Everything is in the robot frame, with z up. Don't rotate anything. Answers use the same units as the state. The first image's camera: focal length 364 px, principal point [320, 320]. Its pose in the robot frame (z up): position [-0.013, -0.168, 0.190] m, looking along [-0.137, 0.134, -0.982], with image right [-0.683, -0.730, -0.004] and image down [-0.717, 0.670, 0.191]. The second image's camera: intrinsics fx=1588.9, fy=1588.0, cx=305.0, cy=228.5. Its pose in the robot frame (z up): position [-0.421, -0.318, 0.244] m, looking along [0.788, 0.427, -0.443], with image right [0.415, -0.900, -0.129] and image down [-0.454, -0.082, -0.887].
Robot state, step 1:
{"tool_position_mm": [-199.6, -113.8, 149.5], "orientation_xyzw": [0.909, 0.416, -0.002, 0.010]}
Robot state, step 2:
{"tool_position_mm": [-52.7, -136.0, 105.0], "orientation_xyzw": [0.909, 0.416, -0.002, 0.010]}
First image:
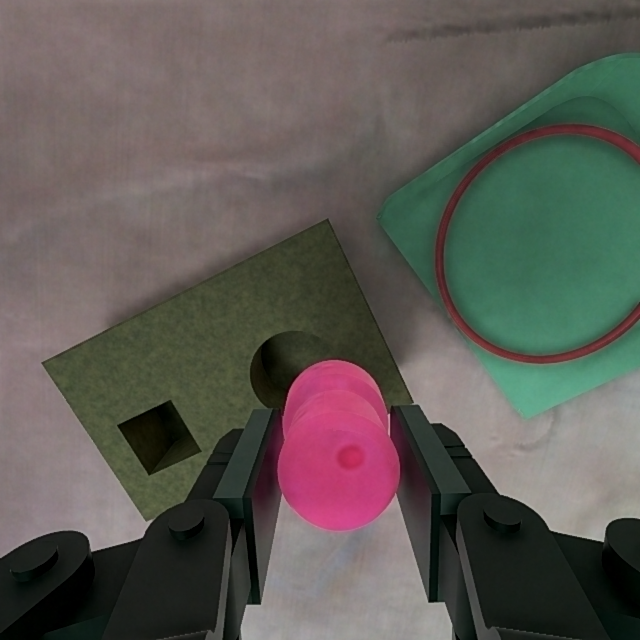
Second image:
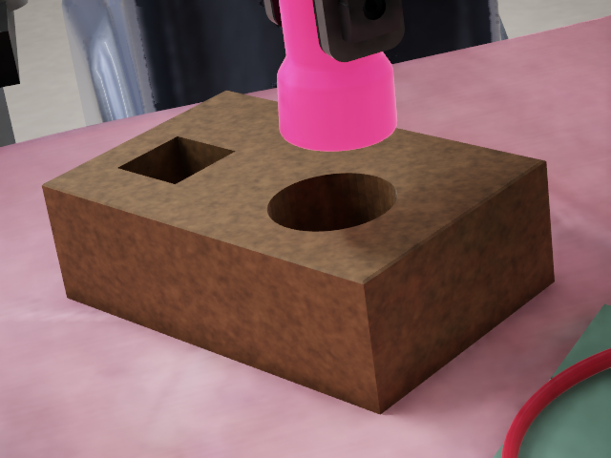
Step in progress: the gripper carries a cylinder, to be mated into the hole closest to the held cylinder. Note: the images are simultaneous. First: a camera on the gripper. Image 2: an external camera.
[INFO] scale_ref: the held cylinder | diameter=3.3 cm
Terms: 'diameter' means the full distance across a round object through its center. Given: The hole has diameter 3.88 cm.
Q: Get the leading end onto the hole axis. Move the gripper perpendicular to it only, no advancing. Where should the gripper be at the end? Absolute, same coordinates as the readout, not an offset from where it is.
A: [-41.4, -125.2, 105.0]
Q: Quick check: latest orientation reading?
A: [0.909, 0.416, -0.002, 0.010]
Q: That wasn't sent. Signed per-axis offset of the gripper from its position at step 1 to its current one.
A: [146.9, -22.2, -44.5]
